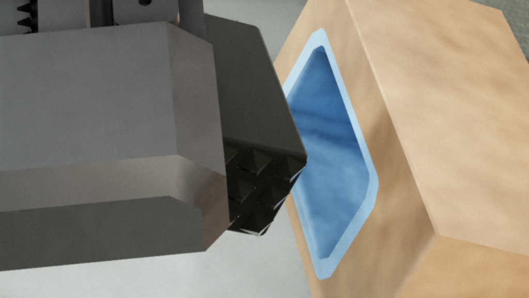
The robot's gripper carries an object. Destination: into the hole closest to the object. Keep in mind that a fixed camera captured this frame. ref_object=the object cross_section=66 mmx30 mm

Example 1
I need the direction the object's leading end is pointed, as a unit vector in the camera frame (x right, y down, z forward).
[0.88, 0.19, 0.44]

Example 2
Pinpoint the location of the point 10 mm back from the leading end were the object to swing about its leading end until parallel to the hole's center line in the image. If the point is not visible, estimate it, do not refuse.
[230, 120]

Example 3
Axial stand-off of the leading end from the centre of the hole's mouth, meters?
0.018 m

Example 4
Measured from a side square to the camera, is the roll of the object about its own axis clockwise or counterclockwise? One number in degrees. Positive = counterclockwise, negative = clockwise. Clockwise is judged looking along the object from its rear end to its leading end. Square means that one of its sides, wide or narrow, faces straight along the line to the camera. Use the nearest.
-35.0

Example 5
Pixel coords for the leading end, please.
[262, 128]

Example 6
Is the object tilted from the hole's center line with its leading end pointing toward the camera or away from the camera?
Away

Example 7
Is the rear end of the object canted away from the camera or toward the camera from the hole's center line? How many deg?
Toward, 2.5°

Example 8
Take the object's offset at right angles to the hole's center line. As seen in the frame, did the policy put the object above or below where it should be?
Above

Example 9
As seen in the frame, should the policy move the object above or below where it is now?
Below

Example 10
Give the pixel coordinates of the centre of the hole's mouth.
[320, 149]

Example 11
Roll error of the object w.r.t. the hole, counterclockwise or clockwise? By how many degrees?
Clockwise, 0.3°

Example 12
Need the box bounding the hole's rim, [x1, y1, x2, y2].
[275, 37, 373, 269]

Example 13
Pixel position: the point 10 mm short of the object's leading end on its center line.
[231, 121]

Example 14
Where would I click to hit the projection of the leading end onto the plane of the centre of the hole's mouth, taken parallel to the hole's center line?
[320, 143]

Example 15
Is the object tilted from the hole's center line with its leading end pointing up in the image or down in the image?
Up
